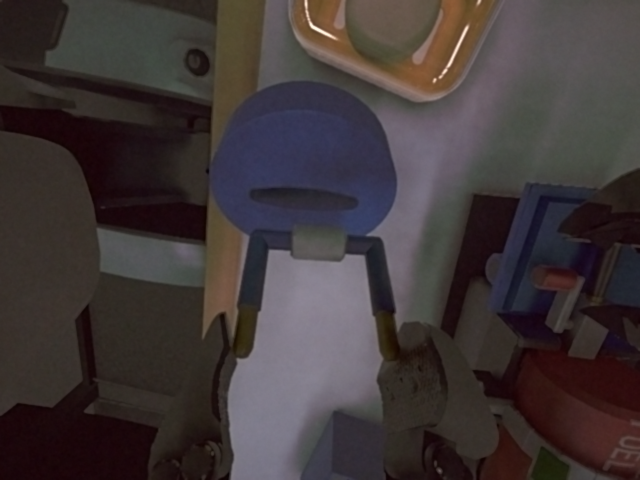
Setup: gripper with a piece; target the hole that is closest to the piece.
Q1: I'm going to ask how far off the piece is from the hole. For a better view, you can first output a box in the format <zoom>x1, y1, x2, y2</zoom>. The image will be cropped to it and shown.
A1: <zoom>160, 120, 520, 480</zoom>
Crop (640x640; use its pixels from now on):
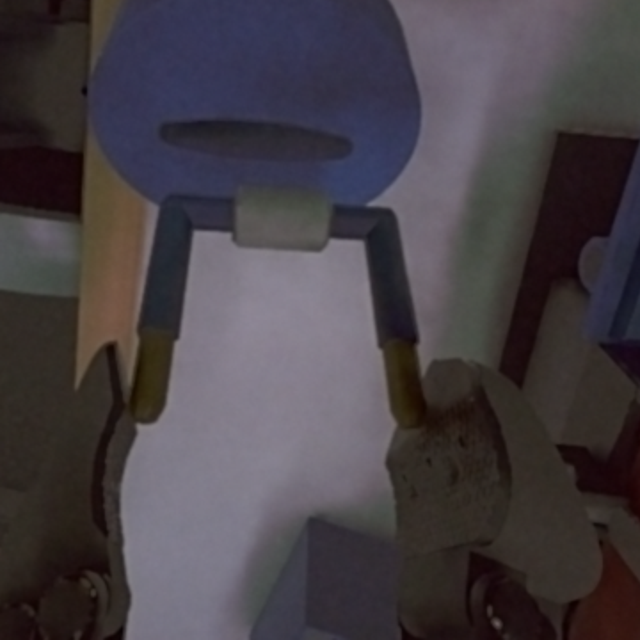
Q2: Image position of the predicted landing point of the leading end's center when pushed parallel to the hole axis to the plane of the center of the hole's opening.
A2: [281, 116]
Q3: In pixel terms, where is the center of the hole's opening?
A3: [256, 141]
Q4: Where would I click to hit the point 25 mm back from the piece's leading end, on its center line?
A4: [281, 264]
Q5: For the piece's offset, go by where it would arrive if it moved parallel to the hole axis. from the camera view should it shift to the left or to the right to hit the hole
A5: to the left
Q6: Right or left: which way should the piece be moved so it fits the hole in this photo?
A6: left
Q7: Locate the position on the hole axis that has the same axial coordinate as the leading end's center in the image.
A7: [252, 218]
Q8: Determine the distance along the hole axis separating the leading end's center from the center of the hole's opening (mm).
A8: 36 mm
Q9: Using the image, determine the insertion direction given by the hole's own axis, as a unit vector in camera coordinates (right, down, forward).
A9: [0.00, -0.79, 0.61]
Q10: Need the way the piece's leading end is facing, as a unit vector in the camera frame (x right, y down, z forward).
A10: [-0.01, -0.79, 0.61]
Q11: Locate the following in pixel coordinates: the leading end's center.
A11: [280, 194]
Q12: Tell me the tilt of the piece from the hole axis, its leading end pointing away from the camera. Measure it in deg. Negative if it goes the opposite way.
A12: 0
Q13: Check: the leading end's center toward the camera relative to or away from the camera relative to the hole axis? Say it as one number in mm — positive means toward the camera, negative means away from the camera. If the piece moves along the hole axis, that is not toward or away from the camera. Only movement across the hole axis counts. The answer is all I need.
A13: 13
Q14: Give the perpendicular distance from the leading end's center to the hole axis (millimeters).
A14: 15 mm
